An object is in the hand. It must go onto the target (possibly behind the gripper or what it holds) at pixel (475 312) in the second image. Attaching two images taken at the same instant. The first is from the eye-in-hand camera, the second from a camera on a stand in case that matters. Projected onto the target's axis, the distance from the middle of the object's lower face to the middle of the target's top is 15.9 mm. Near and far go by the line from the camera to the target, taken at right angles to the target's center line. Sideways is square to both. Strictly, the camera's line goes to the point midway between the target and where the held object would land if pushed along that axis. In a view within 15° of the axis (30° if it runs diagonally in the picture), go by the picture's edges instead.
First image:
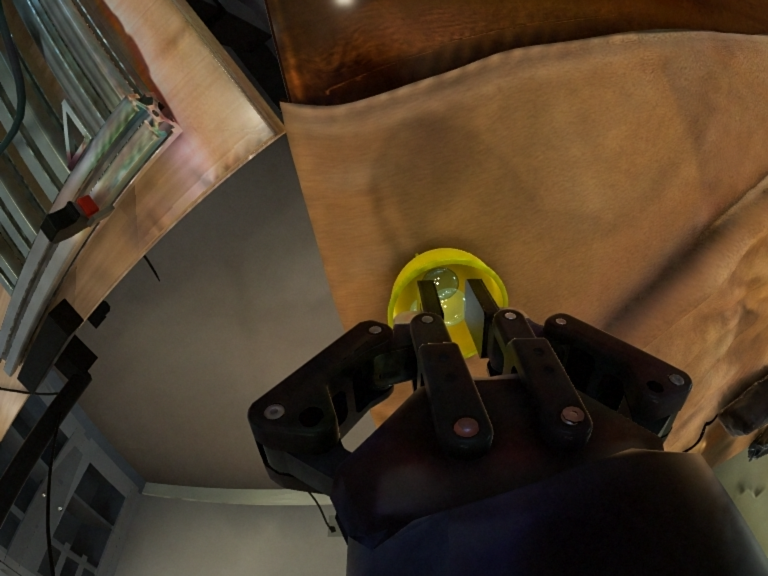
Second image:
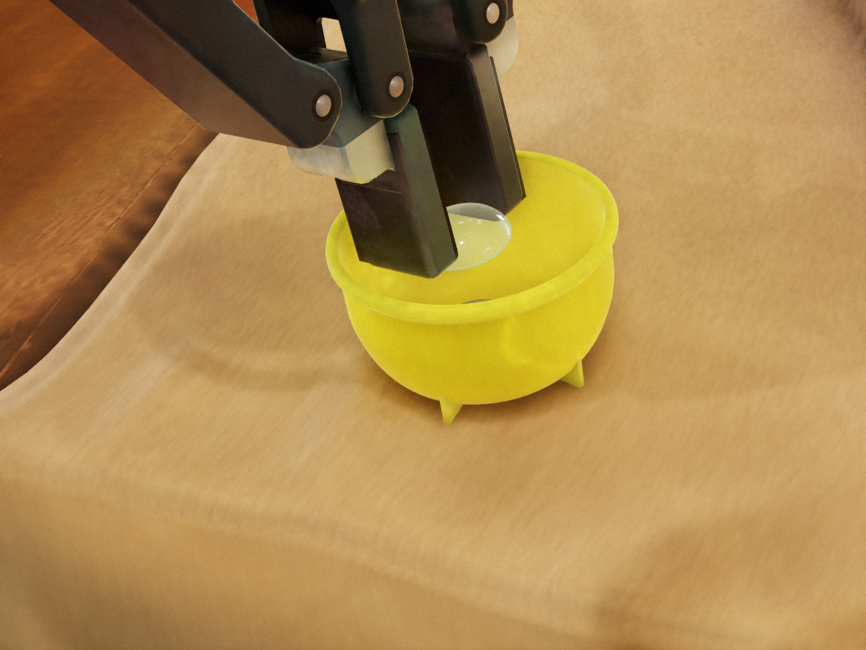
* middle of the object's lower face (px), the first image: (447, 304)
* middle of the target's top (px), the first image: (441, 289)
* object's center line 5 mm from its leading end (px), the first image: (449, 309)
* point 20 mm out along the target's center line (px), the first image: (448, 309)
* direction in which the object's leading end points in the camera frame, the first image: [-0.01, -0.43, 0.90]
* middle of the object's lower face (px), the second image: (464, 248)
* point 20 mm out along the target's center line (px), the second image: (462, 232)
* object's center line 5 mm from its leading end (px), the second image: (460, 228)
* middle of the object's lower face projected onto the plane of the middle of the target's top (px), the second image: (475, 311)
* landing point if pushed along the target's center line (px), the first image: (442, 289)
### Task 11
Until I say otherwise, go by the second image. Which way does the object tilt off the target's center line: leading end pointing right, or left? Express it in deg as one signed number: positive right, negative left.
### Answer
2.6
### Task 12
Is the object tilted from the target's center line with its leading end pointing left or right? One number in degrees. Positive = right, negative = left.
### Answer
2.6
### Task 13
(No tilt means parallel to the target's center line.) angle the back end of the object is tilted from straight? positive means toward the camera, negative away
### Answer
-1.9°
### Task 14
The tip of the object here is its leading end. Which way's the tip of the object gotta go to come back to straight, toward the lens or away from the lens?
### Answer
Away
